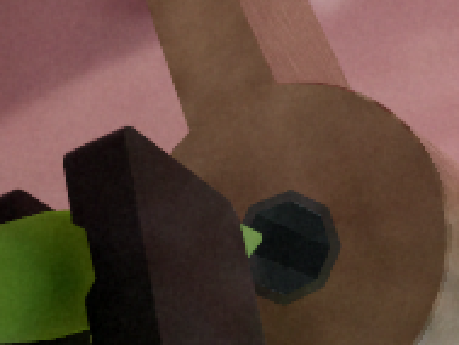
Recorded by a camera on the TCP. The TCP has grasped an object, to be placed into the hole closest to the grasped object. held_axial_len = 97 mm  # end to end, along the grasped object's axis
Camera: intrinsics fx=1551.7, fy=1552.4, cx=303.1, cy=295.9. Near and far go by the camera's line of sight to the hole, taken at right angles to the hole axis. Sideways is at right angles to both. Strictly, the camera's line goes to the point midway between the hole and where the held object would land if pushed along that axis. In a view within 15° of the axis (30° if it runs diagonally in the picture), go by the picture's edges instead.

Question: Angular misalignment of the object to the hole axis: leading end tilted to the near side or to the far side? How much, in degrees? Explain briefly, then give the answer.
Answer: Leading end at (259, 237)
50 mm back along its center line: (90, 269)
If it were straight, that would be at (45, 144)
The difference has a component of 81.2 px to the near side
At about 9.08 px/mm, that's 81.2 / 9.08 = 8.9 mm
Its rear end leans asin(8.9 / 50) = 10° that way, so its leading end points to the far side
Answer: Far side, 10°

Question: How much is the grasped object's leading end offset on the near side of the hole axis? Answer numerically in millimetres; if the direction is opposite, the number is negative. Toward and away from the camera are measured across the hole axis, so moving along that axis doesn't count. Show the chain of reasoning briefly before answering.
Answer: Leading end at (259, 237), hole at (284, 247)
Gap along the axis ≈ 4.3 mm
Pushed straight in, it lands at (272, 243)
Its miss has a component of 12.7 px to the far side
Scale that way ≈ 7.17 px/mm
Offset = 12.7 / 7.17 = 1.8 mm
Answer: -1.8

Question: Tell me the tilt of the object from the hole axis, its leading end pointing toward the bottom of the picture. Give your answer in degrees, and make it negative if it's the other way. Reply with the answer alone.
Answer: -10
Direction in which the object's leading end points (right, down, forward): [0.29, -0.10, 0.95]
